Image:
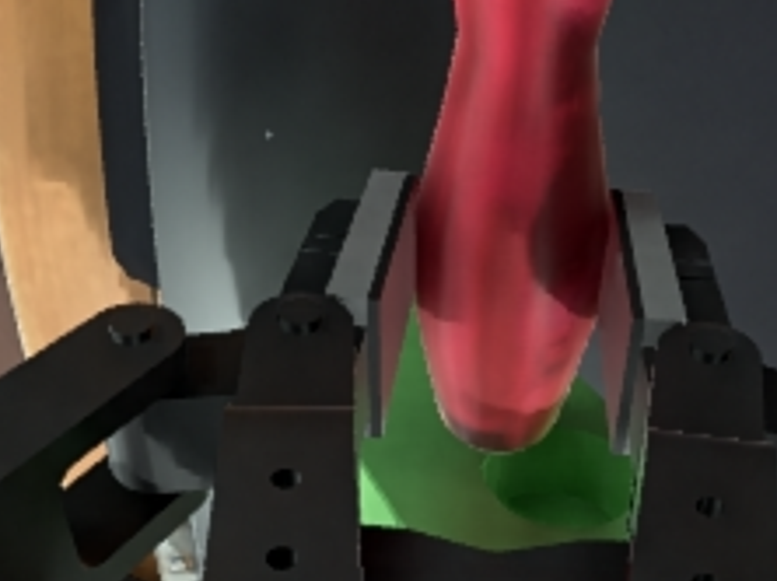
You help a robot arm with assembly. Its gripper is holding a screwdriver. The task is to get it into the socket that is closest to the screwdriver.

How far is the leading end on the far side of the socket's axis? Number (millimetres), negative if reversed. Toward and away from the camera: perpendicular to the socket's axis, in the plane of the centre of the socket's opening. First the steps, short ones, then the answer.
Leading end at [497, 421], socket at [563, 474]
Gap along the axis ≈ 4.8 mm
Pushed straight in, it lands at [495, 442]
Its miss has a component of 23.6 px away from the camera
Scale that way ≈ 3.42 px/mm
Offset = 23.6 / 3.42 = 6.9 mm
=> 6.9
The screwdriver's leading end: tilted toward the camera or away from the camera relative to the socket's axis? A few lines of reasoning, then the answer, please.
If it were straight, the screwdriver would be seen about 53° from end-on
It's seen about 39° from end-on
Its back end leans 53 - 39 = 14° toward the camera, so its leading end points away from the camera
=> away
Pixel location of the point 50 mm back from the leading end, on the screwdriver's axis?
[513, 206]
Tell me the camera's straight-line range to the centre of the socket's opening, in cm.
17.8 cm
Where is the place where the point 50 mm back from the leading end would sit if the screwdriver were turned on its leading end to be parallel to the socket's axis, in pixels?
[525, 168]
